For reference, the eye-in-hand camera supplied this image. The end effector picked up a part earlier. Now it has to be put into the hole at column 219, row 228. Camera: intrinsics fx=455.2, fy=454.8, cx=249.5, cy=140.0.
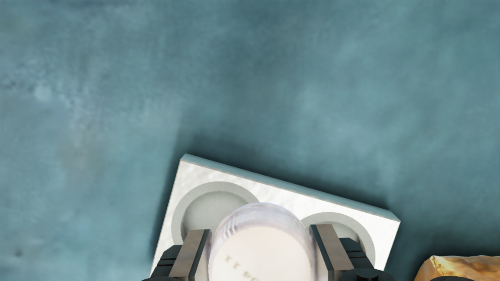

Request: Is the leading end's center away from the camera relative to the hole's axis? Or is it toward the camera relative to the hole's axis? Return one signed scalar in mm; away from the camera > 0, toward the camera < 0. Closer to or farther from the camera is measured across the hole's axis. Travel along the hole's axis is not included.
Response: -9.3
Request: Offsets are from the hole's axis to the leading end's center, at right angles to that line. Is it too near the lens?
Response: Yes
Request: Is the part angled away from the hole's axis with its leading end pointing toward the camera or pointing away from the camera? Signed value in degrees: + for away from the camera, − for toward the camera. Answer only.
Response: 0
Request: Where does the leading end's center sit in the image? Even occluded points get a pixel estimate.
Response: (261, 249)
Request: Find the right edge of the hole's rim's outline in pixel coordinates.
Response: (258, 232)
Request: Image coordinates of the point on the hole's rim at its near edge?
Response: (222, 190)
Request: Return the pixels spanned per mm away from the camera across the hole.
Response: 2.2
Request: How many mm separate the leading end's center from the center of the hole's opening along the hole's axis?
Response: 43.6 mm
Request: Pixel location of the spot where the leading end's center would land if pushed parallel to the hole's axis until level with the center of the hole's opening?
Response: (259, 211)
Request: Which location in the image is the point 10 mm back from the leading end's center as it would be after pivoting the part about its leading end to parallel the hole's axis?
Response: (261, 262)
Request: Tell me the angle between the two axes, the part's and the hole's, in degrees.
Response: 0°
